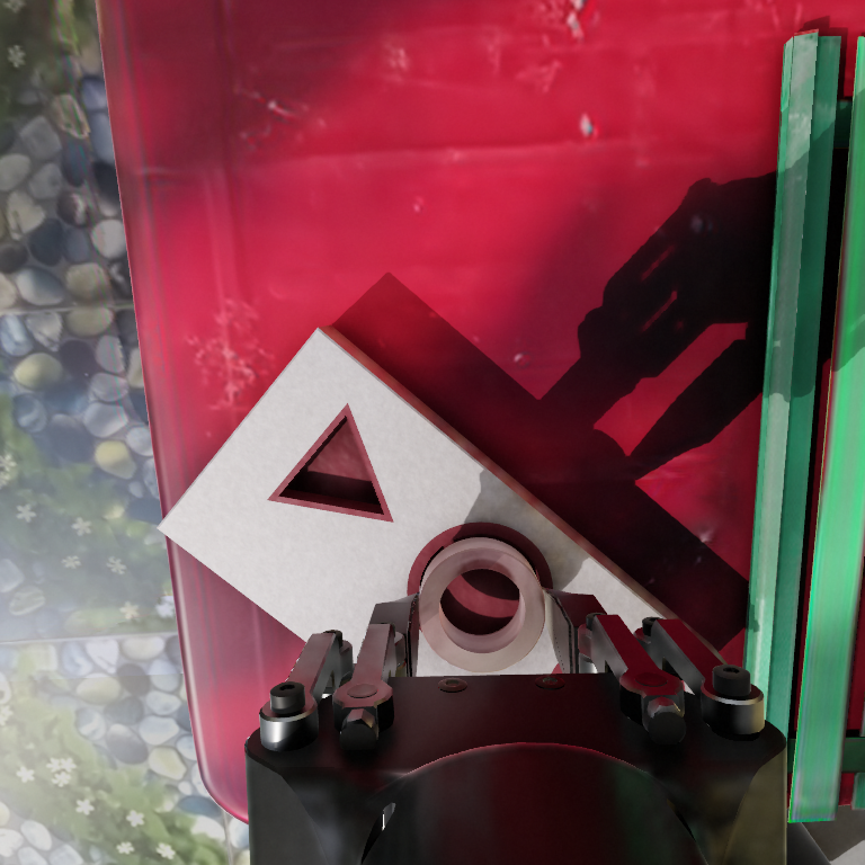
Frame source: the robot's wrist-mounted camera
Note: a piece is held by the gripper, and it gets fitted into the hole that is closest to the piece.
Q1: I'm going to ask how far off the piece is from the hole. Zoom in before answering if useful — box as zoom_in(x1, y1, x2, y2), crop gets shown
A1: zoom_in(370, 470, 600, 700)
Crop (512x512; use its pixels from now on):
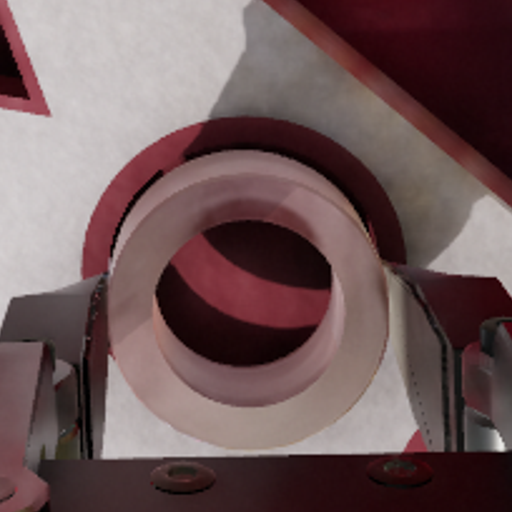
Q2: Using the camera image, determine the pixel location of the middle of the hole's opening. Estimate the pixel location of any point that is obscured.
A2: (243, 270)
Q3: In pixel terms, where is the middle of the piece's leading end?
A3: (243, 279)
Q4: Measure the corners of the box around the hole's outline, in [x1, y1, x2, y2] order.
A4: [109, 143, 378, 393]
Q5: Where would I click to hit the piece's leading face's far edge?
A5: (261, 407)
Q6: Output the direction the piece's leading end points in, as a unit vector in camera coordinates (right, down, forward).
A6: [0.02, -0.06, 1.00]
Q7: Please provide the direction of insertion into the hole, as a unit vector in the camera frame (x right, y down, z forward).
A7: [0.01, -0.19, 0.98]
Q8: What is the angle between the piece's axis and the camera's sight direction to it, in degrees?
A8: 18 deg
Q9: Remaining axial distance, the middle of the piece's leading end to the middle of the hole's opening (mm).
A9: 4.3 mm
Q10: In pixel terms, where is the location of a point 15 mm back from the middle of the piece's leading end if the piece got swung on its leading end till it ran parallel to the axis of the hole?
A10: (249, 323)
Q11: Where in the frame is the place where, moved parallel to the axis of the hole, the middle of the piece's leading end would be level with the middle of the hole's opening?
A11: (241, 268)
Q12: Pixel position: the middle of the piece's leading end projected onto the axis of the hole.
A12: (245, 282)
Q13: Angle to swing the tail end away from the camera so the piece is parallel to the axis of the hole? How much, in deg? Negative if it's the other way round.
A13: 7
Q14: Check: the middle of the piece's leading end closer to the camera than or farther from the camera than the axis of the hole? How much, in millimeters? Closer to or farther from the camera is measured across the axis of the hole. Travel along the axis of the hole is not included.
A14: Closer, 0.5 mm
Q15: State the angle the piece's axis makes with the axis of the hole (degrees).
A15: 7 deg
